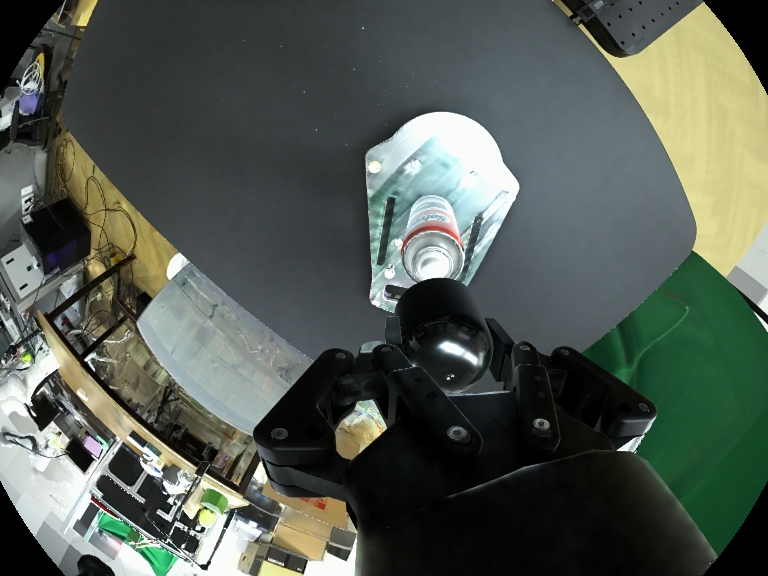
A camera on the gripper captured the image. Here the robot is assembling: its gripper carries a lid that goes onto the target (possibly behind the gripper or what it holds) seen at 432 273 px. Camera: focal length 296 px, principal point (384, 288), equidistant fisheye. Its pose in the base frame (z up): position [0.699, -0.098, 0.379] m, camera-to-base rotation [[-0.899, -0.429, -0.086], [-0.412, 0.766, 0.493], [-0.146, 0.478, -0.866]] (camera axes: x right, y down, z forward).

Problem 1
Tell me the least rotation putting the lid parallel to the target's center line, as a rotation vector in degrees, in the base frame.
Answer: [-2, 7, 0]
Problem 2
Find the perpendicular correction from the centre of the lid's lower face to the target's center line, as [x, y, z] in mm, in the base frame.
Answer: [6.8, -6.9, 0.0]
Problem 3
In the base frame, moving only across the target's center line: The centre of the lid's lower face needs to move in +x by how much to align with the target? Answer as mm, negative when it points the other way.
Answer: 6.8
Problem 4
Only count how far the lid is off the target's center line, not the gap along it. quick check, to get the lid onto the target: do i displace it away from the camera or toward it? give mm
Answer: toward the camera, 9.3 mm
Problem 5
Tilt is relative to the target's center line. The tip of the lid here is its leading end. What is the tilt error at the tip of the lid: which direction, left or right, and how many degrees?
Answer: Left, 7°
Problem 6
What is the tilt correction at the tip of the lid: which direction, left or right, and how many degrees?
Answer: Right, 7°
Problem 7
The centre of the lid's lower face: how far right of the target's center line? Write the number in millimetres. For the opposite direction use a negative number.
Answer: 2.5
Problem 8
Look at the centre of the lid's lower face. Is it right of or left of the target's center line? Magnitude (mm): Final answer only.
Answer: 2.5 mm right
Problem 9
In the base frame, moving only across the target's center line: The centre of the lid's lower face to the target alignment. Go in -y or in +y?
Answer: -y
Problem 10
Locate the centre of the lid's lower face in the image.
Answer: (436, 314)
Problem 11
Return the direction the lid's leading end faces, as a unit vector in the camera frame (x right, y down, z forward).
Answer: [0.02, -0.50, 0.86]
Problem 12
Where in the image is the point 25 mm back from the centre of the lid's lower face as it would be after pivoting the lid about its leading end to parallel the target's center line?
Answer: (436, 339)
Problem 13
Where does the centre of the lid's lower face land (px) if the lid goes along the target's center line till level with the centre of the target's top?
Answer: (436, 285)
